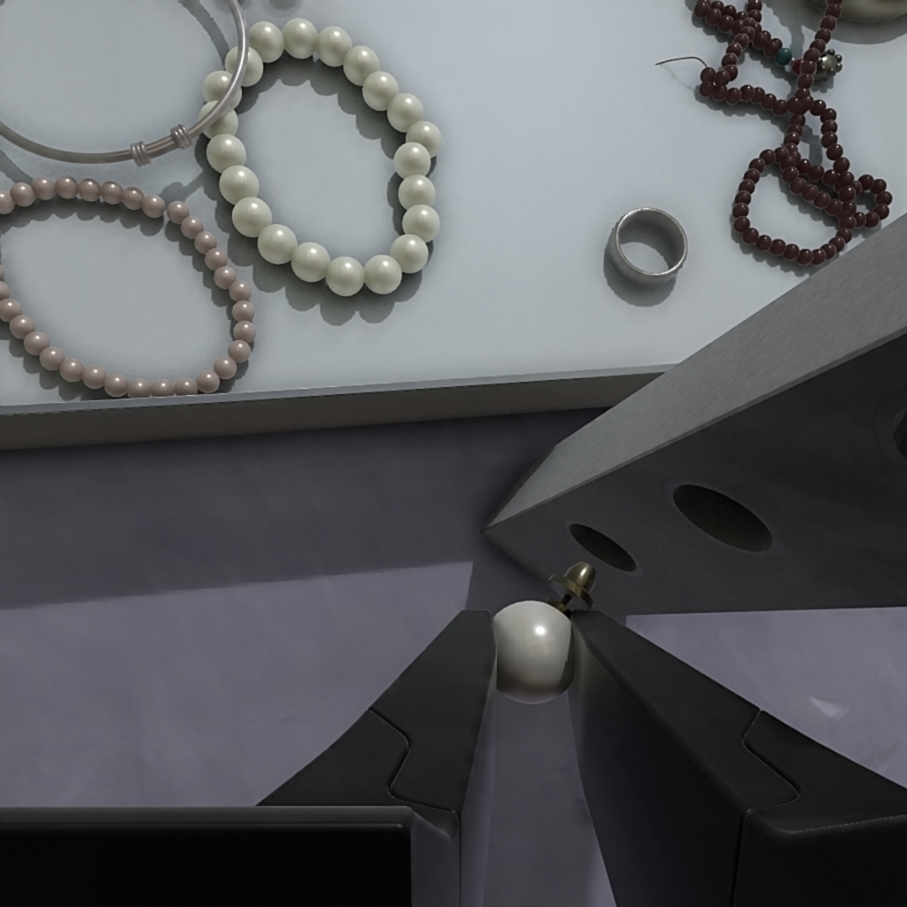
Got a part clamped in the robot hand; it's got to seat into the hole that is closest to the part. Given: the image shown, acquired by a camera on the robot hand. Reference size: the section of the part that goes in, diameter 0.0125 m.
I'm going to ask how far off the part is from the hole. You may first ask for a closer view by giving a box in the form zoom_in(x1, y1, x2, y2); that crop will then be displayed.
zoom_in(410, 320, 880, 790)
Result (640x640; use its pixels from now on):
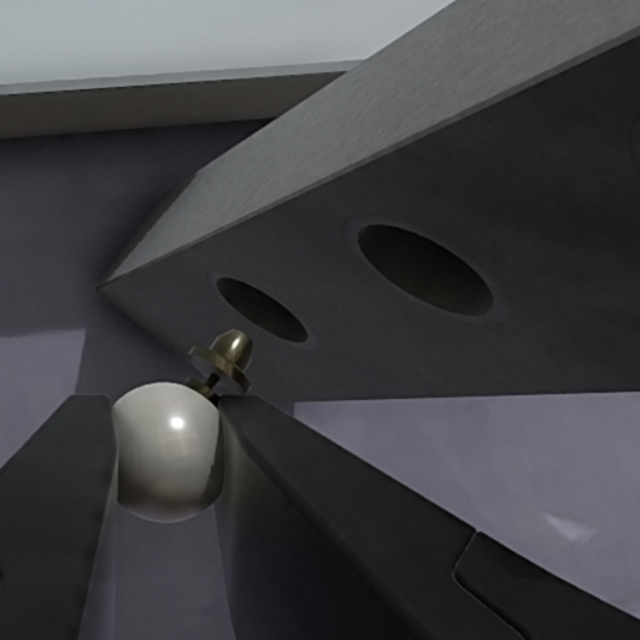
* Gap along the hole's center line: 17.3 mm
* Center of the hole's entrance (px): (423, 270)
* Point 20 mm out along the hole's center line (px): (324, 430)
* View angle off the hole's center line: 67°
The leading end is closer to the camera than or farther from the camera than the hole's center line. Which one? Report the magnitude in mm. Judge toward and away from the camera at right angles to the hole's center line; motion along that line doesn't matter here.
Closer, 3.4 mm
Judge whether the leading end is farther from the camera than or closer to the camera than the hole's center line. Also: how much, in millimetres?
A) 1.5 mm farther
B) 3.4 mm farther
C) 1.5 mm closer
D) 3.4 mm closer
D
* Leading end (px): (243, 334)
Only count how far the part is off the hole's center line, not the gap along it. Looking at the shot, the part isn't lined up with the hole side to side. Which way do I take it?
Right
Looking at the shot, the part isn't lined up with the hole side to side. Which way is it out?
Left
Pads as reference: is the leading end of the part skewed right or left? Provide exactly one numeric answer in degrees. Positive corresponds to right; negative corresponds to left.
36
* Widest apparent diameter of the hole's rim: 153 px
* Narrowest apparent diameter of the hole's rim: 57 px
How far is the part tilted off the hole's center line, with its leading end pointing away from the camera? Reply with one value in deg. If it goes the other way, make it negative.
0
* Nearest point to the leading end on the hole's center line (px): (338, 407)
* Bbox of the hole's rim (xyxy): [357, 224, 493, 315]
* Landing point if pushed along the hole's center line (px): (333, 200)
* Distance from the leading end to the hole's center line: 11.9 mm
